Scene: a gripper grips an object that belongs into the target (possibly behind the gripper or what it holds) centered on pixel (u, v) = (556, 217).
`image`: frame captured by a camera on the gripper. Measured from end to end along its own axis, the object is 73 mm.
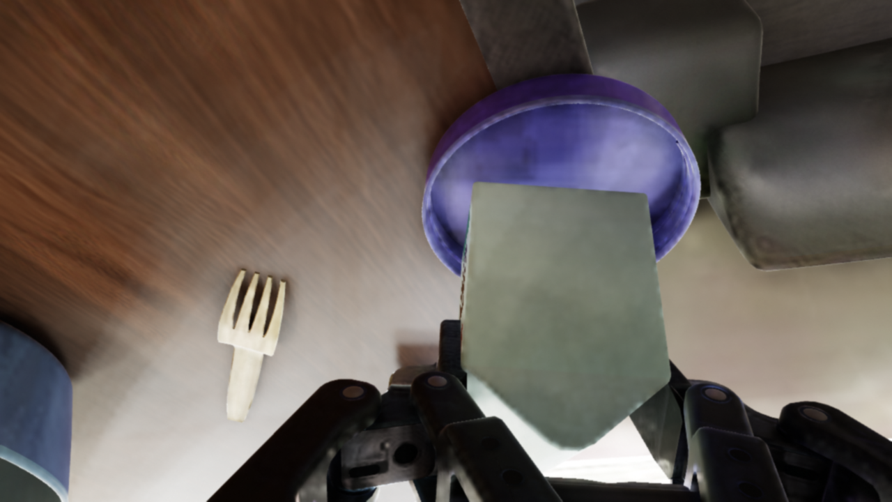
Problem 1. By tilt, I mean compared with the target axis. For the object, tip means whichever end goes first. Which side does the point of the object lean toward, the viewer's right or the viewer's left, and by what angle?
The viewer's right, 5°

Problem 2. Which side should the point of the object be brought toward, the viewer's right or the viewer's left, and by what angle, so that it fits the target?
The viewer's left, 5°

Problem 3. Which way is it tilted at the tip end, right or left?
right

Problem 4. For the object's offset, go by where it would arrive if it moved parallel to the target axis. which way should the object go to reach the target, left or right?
right

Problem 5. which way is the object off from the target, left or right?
left

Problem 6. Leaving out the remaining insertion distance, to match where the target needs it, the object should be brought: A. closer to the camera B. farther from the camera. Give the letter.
B

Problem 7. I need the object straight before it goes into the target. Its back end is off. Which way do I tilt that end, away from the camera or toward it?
Toward the camera.

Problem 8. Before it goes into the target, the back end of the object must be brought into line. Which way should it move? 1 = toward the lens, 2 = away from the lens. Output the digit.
1
